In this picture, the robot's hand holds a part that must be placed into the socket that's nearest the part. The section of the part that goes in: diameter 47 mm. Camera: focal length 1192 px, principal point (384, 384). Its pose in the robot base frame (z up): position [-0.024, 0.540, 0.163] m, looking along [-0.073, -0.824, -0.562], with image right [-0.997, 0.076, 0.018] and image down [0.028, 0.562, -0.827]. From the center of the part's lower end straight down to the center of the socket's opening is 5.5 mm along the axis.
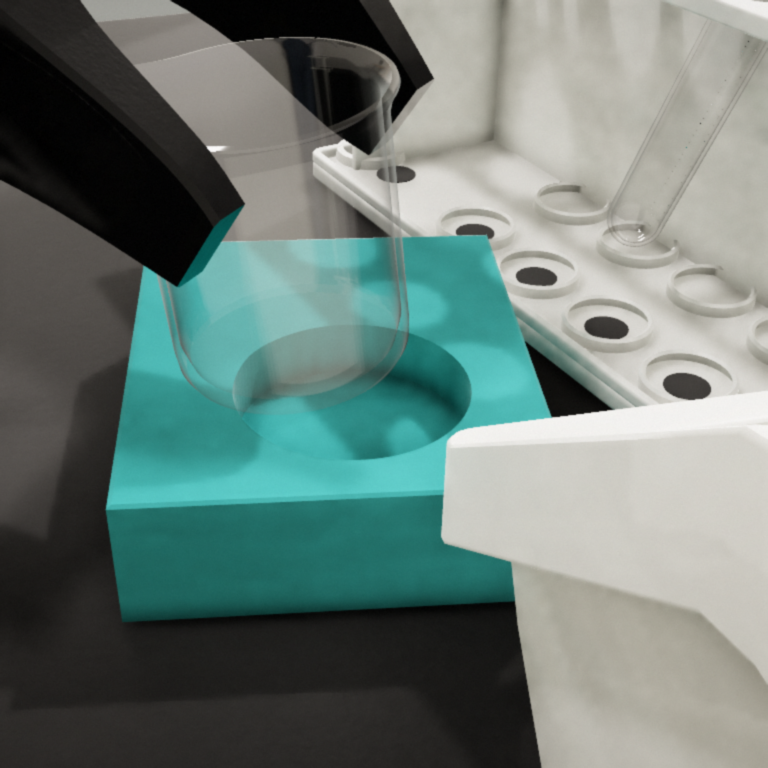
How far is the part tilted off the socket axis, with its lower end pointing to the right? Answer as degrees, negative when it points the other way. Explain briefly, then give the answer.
Lower end at (295, 349)
50 mm back along its center line: (258, 115)
If it were straight, that would be at (288, 112)
The difference has a component of 30.2 px to the left
At about 5.65 px/mm, that's 30.2 / 5.65 = 5.3 mm
Its top leans asin(5.3 / 50) = 6° that way, so its lower end points to the right
Answer: 6
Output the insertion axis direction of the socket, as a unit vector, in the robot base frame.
[0.00, 0.00, -1.00]
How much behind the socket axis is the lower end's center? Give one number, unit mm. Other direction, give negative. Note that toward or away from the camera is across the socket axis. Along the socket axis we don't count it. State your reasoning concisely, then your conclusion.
Lower end at (295, 349), socket at (351, 386)
Gap along the axis ≈ 5.5 mm
Pushed straight in, it lands at (295, 371)
Its miss has a component of 15.5 px away from the viewer
Scale that way ≈ 2.76 px/mm
Offset = 15.5 / 2.76 = 5.6 mm
Answer: 5.6
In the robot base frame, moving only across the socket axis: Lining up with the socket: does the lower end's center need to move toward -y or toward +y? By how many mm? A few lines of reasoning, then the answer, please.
Move to the right ≈ 11.3 mm, along [-1.00, 0.03, 0.00]
Move away from the viewer ≈ -5.6 mm, along [-0.03, -1.00, 0.00]
y: 11.3 × 0.03 + -5.6 × -1.0 = 5.9 mm
Answer: 5.9 mm +y
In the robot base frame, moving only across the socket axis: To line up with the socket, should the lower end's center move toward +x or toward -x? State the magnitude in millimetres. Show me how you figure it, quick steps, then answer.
Move to the right ≈ 11.3 mm, along [-1.00, 0.03, 0.00]
Move away from the viewer ≈ -5.6 mm, along [-0.03, -1.00, 0.00]
x: 11.3 × -1.0 + -5.6 × -0.03 = -11.1 mm
Answer: 11.1 mm -x
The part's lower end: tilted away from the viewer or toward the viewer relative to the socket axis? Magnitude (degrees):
1 deg away
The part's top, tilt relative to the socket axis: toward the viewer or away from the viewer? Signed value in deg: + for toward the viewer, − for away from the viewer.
1
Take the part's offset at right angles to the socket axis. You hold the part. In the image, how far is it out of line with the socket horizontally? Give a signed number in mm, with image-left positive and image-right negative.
+11.3 mm
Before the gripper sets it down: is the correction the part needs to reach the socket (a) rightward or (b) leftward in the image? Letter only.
a
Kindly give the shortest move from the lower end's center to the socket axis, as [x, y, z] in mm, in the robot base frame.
[-11.1, 5.9, 0.0]
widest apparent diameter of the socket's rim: 239 px
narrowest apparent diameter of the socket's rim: 134 px
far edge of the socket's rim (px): (348, 324)
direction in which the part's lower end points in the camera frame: [0.09, 0.81, 0.58]
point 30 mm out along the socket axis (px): (352, 253)
